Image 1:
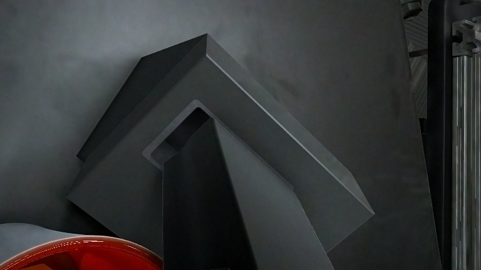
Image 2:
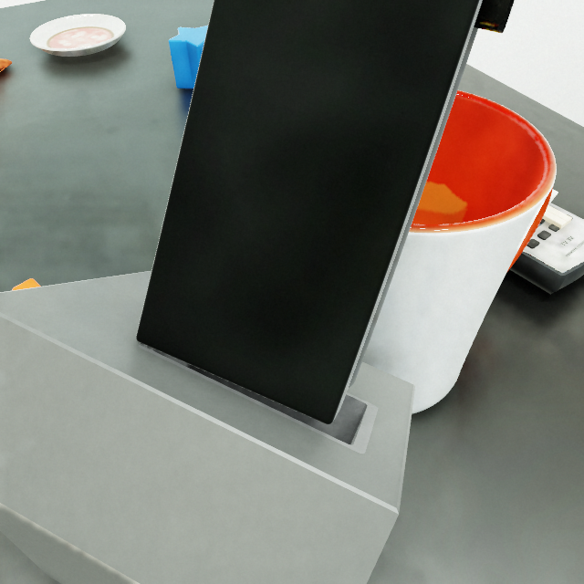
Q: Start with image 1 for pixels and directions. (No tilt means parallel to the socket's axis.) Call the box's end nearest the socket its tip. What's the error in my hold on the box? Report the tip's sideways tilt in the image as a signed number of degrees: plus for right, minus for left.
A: -5.1°
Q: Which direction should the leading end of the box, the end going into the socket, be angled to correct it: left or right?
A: right
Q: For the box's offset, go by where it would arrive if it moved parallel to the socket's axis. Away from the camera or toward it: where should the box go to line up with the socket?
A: Toward it
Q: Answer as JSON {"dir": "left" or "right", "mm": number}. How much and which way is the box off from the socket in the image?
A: {"dir": "right", "mm": 4.5}
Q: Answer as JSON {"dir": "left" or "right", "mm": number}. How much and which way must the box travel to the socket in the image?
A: {"dir": "left", "mm": 4.5}
